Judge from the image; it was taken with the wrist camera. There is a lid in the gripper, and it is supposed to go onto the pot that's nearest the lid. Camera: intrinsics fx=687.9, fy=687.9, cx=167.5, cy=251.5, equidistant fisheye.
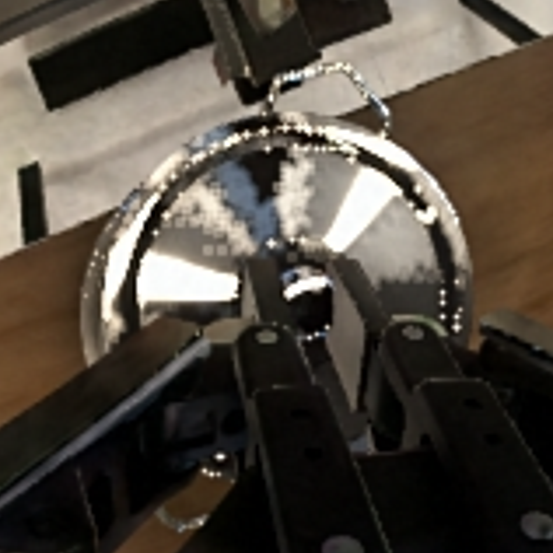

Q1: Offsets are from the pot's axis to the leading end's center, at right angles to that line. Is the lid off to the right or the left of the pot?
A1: It's off to the right.
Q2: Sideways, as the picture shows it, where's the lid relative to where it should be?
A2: Too far right
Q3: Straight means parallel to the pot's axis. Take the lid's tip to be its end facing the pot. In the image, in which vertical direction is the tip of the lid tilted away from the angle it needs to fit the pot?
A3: Down
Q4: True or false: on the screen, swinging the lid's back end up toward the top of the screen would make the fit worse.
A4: True
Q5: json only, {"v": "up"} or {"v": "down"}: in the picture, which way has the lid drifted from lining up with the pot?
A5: {"v": "up"}
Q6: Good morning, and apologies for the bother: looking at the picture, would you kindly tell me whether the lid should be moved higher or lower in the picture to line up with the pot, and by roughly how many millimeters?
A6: Lower, by 7.6 mm
